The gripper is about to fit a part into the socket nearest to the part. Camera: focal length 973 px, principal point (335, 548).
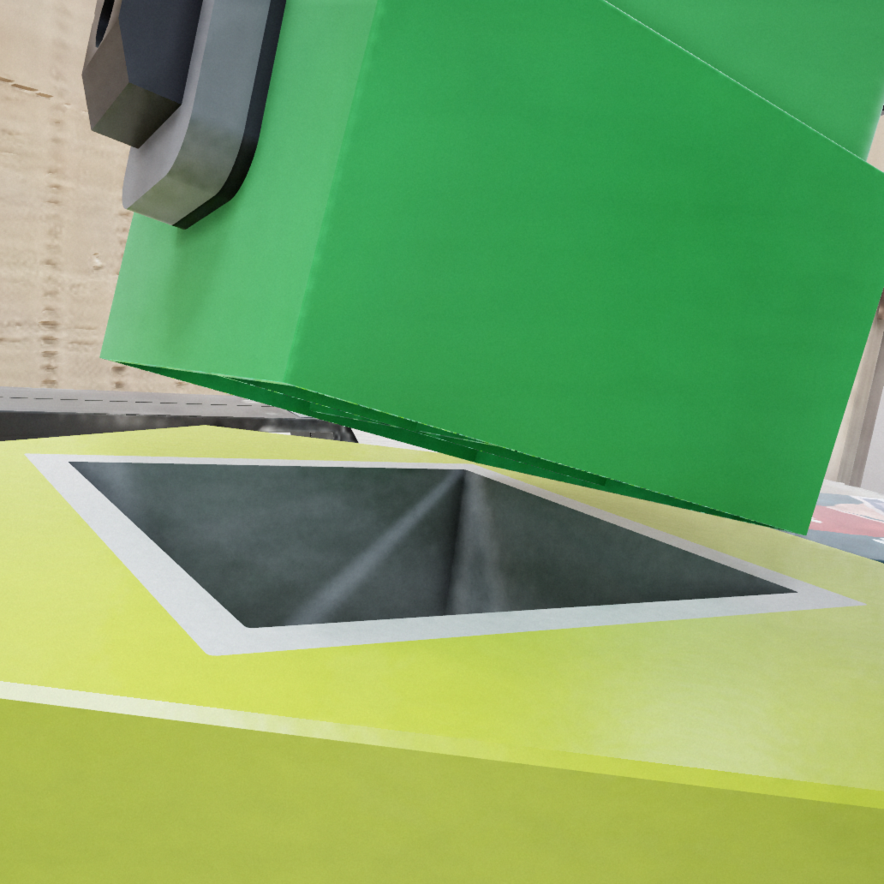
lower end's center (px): (415, 437)
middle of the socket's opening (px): (395, 520)
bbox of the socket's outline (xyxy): [66, 461, 801, 628]
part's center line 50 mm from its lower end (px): (529, 10)
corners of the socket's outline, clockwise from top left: (66, 461), (465, 469), (801, 592), (246, 628)
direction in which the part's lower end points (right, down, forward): [-0.25, 0.96, 0.09]
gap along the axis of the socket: 10.4 mm
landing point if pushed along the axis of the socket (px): (403, 521)

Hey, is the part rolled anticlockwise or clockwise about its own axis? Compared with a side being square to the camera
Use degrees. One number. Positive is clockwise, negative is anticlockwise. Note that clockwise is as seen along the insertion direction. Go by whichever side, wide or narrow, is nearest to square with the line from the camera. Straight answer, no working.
-31

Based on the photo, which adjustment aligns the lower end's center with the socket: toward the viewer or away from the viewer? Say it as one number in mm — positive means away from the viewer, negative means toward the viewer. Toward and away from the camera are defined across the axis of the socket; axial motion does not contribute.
0.2

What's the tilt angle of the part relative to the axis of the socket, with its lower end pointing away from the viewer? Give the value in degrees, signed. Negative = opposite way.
-10

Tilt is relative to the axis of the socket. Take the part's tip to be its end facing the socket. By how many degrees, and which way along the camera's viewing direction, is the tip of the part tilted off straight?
10° toward the camera

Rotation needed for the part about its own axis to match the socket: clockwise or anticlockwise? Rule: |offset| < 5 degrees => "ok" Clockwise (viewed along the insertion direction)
ok

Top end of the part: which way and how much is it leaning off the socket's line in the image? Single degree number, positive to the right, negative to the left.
8°

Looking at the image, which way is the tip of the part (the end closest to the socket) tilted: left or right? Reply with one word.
left
